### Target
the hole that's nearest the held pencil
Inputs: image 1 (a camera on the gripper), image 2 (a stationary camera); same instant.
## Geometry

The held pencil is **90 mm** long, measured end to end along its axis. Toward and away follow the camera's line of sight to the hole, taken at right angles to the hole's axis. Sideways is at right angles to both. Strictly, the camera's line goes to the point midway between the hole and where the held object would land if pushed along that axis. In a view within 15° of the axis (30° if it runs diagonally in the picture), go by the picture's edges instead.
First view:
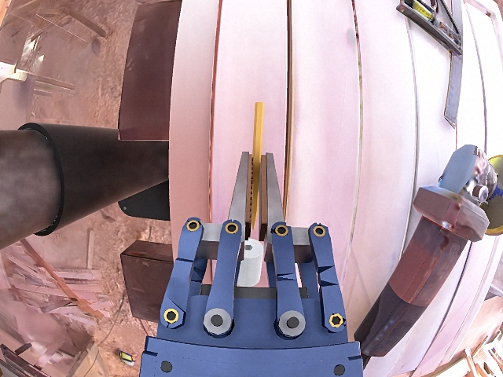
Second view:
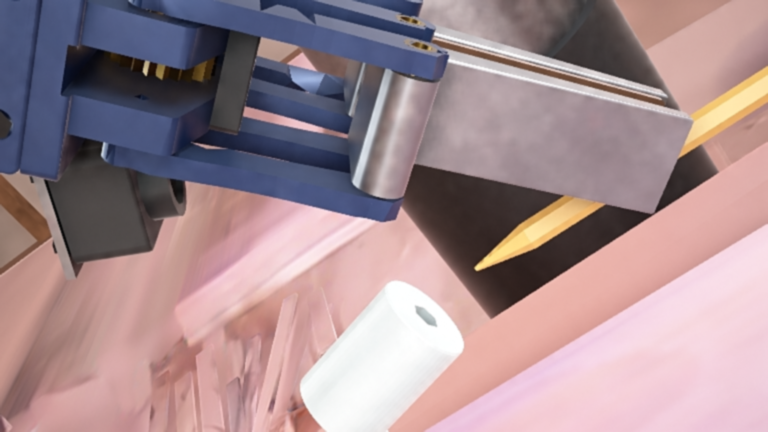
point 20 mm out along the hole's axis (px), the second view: [482, 255]
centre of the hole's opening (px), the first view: [248, 247]

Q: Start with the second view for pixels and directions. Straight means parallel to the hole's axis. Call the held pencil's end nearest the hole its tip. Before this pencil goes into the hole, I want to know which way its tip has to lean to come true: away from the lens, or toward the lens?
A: Away from the lens

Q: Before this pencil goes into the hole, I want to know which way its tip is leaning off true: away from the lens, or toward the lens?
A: Toward the lens
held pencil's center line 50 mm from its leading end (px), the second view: [669, 146]
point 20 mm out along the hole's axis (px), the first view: [249, 226]
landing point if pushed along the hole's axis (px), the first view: [251, 247]
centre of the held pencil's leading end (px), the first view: [253, 229]

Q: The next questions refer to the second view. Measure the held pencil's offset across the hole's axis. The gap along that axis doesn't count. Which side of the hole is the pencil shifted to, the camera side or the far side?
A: The camera side, 3 mm.

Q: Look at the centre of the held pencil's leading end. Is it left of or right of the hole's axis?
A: right
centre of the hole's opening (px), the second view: [426, 316]

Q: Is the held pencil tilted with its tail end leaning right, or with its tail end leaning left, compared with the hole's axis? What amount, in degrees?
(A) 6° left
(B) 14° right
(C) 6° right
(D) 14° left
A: B
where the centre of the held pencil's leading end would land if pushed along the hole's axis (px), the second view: [426, 321]
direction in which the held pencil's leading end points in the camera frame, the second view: [-0.82, 0.54, 0.20]
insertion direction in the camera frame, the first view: [-0.06, 0.90, 0.43]
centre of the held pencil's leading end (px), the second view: [475, 269]

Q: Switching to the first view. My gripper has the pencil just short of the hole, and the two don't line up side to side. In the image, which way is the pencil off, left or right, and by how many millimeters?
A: Right, 3 mm
